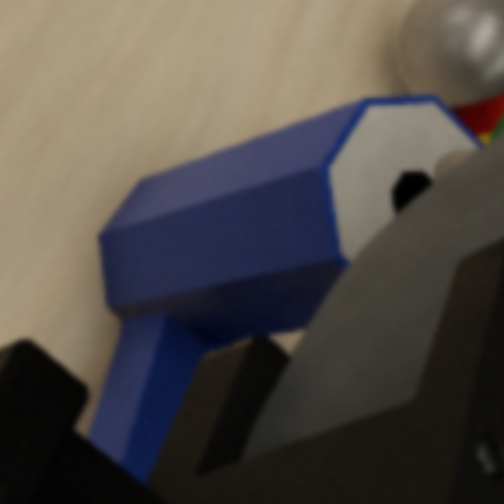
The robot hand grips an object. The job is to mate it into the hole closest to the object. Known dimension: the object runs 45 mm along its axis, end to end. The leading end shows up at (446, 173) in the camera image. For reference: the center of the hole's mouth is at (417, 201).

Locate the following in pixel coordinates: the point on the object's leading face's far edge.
(462, 169)
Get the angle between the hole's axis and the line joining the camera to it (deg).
38°
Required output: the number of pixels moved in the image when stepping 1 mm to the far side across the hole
4.8
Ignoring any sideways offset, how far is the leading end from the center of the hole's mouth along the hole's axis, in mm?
16.6 mm
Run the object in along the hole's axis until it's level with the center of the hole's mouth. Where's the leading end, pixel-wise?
(384, 190)
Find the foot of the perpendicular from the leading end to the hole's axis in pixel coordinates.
(480, 185)
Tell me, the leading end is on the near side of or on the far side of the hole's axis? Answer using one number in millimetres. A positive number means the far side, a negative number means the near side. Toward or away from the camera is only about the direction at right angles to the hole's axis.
-6.0
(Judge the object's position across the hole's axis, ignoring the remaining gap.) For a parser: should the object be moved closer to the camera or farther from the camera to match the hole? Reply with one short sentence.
It should be moved farther from the camera.
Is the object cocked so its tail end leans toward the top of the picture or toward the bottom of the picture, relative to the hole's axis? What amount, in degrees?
Can't tell exactly from this view: probably between 12° up and 18° down. I'd look again from closer, or from another side.
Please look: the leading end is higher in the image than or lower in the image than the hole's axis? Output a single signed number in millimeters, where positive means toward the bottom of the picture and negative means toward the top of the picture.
-3.1
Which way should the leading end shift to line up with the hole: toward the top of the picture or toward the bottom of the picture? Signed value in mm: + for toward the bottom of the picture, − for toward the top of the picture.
3.1
